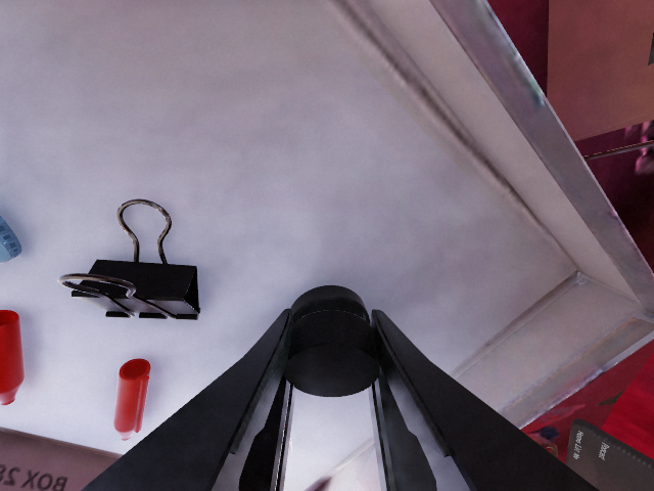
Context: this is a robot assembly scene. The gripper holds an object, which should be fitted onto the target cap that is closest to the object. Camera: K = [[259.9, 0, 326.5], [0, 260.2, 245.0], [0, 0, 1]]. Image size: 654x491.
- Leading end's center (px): x=331, y=339
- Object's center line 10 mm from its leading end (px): x=331, y=364
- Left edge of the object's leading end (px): x=288, y=342
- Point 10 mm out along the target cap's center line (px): x=333, y=351
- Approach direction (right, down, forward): [-0.12, -0.43, 0.90]
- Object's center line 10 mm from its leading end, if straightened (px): x=335, y=361
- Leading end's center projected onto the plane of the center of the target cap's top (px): x=329, y=331
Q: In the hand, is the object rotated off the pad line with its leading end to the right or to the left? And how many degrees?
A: 0°
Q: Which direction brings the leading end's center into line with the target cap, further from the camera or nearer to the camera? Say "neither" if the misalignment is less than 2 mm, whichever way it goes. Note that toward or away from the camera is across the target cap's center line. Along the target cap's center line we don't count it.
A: neither
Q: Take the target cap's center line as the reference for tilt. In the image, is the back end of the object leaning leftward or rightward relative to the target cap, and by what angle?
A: Leftward, 8°
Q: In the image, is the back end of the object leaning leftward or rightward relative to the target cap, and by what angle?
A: Leftward, 8°
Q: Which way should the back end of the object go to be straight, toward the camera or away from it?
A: Toward the camera, by 8°.
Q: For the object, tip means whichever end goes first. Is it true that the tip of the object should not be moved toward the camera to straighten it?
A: Yes
